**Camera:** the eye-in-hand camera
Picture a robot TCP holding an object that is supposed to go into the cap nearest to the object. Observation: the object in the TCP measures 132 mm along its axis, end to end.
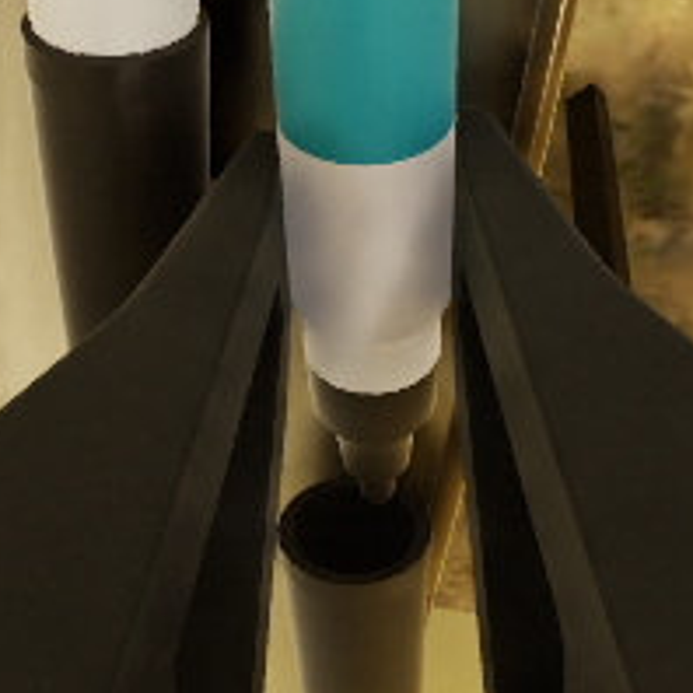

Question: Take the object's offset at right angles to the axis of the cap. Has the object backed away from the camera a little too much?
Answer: Yes
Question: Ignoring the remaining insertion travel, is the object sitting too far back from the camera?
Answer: Yes.
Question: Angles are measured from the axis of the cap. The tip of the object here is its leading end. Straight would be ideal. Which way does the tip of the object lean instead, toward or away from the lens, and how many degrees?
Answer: Away from the lens, 5.7°
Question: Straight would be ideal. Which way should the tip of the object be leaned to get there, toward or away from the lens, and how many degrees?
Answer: Toward the lens, 5.7°
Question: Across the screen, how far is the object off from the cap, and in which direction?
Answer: 2.8 mm to the right
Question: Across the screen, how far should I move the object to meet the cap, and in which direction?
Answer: 2.8 mm to the left
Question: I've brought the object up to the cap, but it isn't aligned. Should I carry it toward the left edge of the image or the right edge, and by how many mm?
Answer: The left edge, 2.8 mm
